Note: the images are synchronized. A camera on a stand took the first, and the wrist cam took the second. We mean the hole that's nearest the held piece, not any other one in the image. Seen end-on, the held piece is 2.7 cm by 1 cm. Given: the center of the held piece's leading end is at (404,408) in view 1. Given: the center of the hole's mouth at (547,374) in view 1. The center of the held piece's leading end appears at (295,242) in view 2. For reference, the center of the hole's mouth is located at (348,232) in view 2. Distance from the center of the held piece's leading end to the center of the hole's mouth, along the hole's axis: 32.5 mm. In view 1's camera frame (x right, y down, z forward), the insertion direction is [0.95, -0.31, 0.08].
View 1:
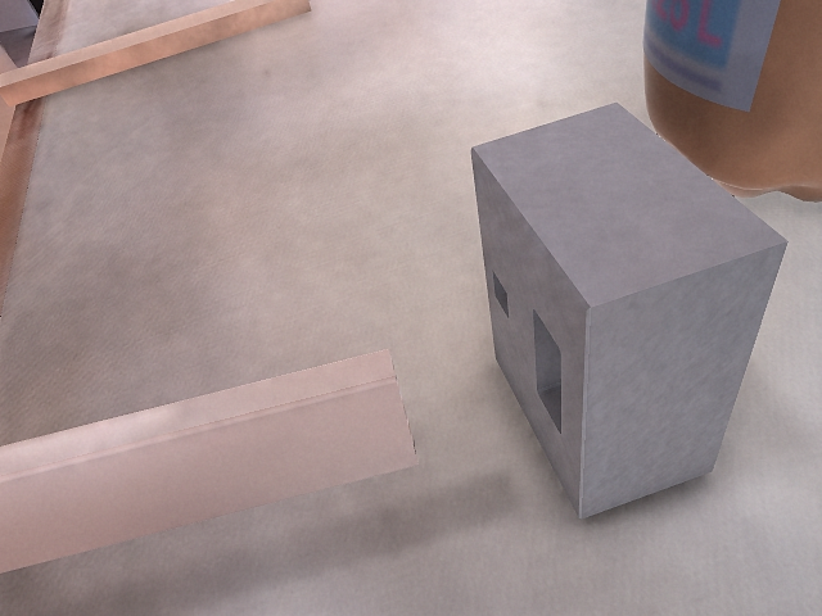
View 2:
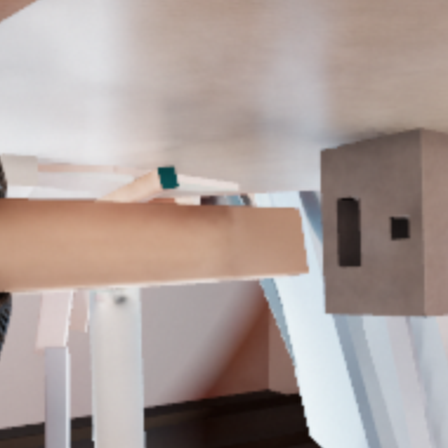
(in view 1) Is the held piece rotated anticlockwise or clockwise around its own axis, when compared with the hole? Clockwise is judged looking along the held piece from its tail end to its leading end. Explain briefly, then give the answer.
Across its leading end, its midline runs from (400,392) to (408,425)
Matched to the hole, that would run from (400,390) to (408,427)
So it's rolled about 7° anticlockwise
Final answer: anticlockwise

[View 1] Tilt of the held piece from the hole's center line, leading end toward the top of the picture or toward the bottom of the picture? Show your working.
Leading end at (404,408)
50 mm back along its center line: (172,467)
If it were straight, that would be at (174,487)
The difference has a component of 19.1 px toward the top of the picture
At about 4.87 px/mm, that's 19.1 / 4.87 = 3.9 mm
Its tail end leans asin(3.9 / 50) = 4° that way, so its leading end points toward the bottom of the picture
Final answer: down

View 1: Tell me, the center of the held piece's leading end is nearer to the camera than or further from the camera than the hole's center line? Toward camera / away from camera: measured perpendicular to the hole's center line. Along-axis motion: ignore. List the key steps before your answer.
View 1: leading end at (404,408), hole at (547,374)
View 2: leading end at (295,242), hole at (348,232)
Let g be the gap along the axis, d the offset away from view 1's camera, and s the offset downward in view 1
s ≈ -2.9 mm
In view 1 it looks 30.6 mm out along the axis: 0.97 g + 0.25 d = 30.6
In view 2 it looks 4.6 mm across the axis (down is positive): -0.85 d - 0.52 s = 4.6
Solving: g = 32.5 mm, d = -3.6 mm
Final answer: nearer

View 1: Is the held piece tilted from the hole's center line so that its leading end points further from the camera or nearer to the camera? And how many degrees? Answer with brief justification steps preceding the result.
Leading end at (404,408)
50 mm back along its center line: (172,467)
If it were straight, that would be at (174,487)
The difference has a component of 2.6 px further from the camera
At about 1.78 px/mm, that's 2.6 / 1.78 = 1.5 mm
Its tail end leans asin(1.5 / 50) = 2° that way, so its leading end points nearer to the camera
Final answer: 2° nearer
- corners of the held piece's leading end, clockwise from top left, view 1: (388,346), (411,433), (419,467), (396,379)
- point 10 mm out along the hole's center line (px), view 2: (333,232)
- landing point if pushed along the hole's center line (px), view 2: (349,243)
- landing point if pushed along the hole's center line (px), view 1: (546,360)

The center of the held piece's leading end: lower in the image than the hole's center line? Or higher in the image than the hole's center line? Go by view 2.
lower

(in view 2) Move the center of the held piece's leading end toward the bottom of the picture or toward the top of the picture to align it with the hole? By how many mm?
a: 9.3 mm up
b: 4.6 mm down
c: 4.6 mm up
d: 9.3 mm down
c
